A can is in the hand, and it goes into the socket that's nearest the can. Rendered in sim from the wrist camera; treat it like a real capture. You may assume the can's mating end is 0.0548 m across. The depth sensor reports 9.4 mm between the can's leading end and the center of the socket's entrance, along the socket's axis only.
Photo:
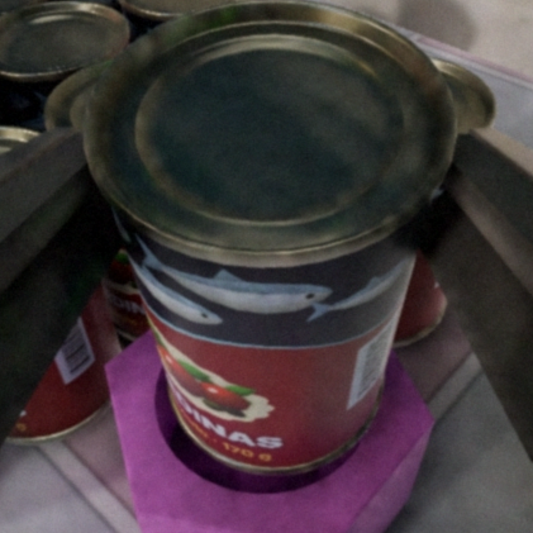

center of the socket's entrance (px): [263, 390]
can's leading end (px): [274, 369]
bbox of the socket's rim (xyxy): [155, 308, 372, 493]
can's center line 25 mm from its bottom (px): [273, 320]
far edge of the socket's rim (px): [263, 308]
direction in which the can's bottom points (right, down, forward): [0.03, 0.58, 0.82]
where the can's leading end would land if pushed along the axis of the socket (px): [274, 390]
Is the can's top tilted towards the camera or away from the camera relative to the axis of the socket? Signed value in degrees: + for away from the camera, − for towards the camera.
-10
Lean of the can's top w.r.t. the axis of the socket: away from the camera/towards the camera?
towards
